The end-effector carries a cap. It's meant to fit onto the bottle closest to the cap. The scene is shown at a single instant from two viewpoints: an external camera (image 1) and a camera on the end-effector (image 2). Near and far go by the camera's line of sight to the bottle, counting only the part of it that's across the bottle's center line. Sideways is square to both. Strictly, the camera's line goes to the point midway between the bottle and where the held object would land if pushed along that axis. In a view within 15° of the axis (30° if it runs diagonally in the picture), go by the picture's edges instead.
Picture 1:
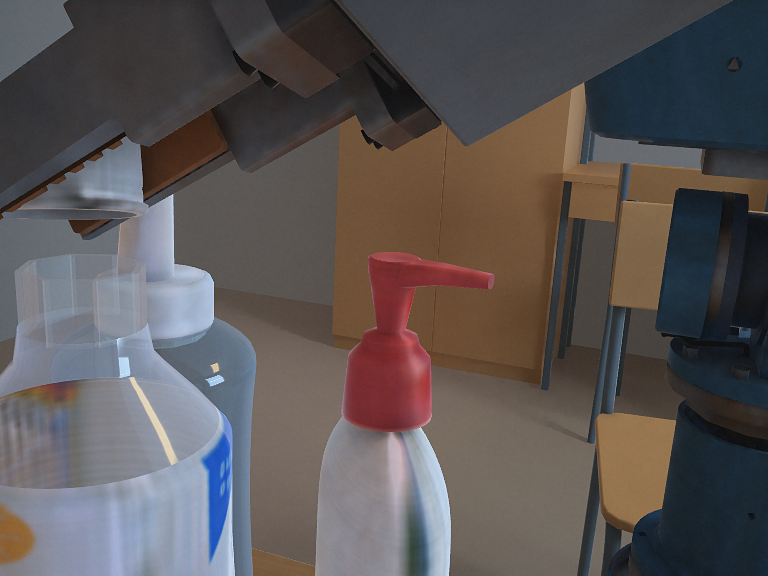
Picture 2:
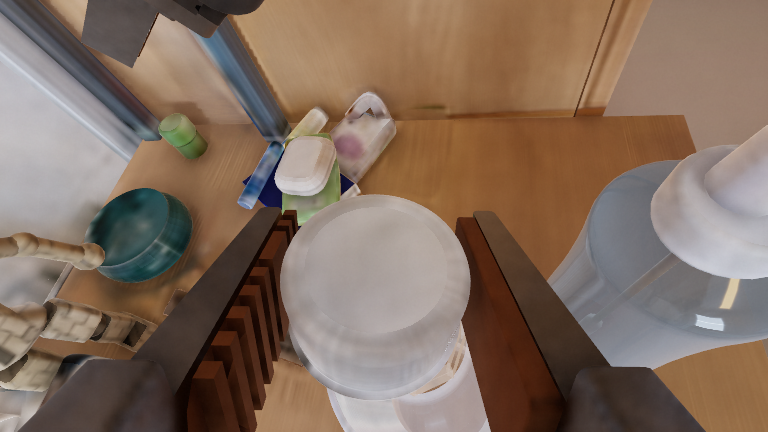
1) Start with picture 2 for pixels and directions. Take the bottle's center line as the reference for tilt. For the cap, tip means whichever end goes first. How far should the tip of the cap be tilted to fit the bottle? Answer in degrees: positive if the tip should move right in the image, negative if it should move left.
+12°
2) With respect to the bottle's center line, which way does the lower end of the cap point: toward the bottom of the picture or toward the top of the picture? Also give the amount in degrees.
7 degrees down
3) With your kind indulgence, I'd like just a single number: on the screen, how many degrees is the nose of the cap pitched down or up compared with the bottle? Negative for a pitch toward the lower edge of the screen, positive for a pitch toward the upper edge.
-7°
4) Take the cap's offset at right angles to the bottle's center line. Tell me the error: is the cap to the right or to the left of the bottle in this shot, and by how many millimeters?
To the left, 4 millimeters
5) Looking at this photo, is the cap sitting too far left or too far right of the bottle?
It's sitting too far left.
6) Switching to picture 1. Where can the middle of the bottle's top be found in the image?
(82, 266)
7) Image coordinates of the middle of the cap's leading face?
(65, 214)
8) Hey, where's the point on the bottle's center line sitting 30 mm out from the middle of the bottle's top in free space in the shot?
(75, 112)
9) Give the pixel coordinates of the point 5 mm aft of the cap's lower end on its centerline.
(64, 188)
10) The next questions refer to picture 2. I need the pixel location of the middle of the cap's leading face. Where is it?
(374, 309)
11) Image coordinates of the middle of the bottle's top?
(405, 324)
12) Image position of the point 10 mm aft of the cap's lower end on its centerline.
(375, 284)
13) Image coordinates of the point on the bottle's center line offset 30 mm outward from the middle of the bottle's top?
(377, 271)
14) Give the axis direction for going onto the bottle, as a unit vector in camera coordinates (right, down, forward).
[0.18, 0.49, 0.85]
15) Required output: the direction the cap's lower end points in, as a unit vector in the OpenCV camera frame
[-0.04, 0.60, 0.80]
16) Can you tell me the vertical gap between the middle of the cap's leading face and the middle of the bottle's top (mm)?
11
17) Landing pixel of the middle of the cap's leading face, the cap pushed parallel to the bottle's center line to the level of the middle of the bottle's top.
(385, 324)
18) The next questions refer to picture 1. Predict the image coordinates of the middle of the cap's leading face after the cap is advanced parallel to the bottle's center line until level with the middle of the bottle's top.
(68, 271)
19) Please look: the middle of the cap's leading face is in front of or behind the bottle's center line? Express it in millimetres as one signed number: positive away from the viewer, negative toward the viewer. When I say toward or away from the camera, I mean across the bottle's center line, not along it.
-3
